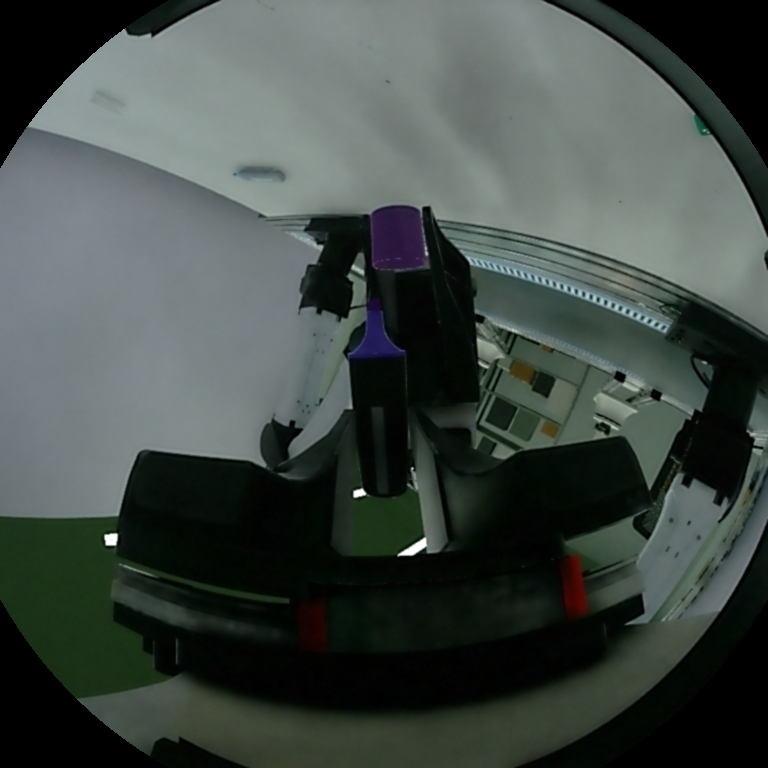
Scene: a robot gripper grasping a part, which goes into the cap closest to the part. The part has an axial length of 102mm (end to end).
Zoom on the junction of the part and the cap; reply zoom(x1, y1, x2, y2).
zoom(290, 220, 490, 420)
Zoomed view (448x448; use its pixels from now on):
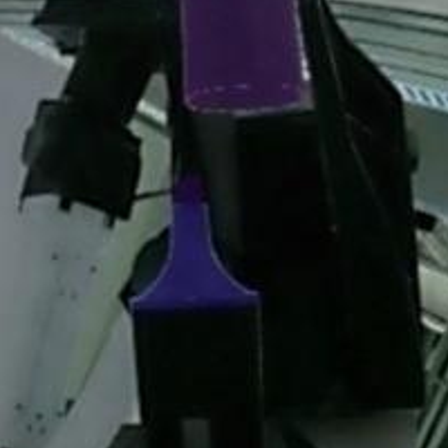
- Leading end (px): [187, 174]
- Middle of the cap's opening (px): [245, 98]
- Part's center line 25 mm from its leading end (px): [194, 291]
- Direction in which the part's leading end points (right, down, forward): [-0.05, -0.98, -0.17]
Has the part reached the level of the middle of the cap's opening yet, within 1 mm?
No
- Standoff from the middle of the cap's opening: 17.9 mm
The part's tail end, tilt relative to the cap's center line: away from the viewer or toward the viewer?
Away
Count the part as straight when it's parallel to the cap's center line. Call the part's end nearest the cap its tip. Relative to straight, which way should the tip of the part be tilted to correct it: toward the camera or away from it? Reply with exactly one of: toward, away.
away
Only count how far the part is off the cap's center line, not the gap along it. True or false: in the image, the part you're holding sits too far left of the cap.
True
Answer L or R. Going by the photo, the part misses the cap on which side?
L
